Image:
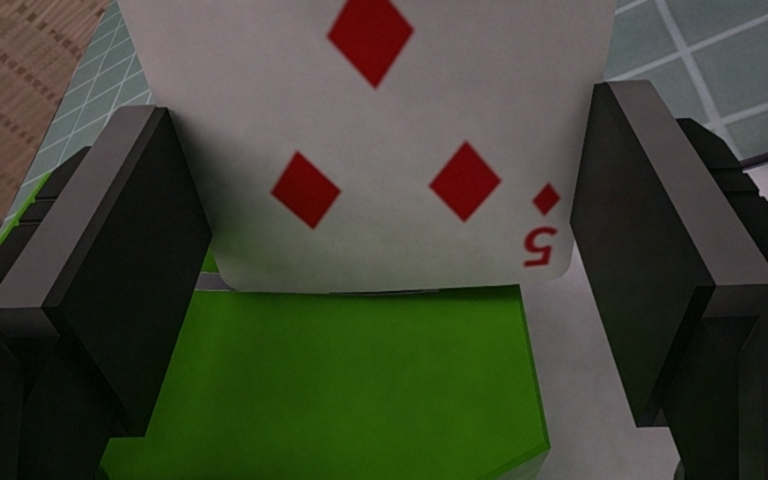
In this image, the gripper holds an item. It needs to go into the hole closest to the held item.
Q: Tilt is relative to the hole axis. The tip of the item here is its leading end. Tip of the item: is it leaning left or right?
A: Right.
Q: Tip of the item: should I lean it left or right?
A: Left.
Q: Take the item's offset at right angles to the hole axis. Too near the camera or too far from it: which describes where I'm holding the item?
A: Too near the camera.
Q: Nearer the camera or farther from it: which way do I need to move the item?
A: Farther from it.
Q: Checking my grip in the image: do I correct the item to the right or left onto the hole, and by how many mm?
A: Left, 22.9 mm
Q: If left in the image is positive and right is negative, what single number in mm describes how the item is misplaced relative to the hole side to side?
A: -22.9 mm
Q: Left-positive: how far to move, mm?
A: 22.9 mm
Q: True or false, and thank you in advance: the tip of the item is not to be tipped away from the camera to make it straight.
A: False
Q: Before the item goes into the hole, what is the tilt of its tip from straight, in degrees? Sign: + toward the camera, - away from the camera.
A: +2°
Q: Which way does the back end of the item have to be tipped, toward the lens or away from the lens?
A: Toward the lens
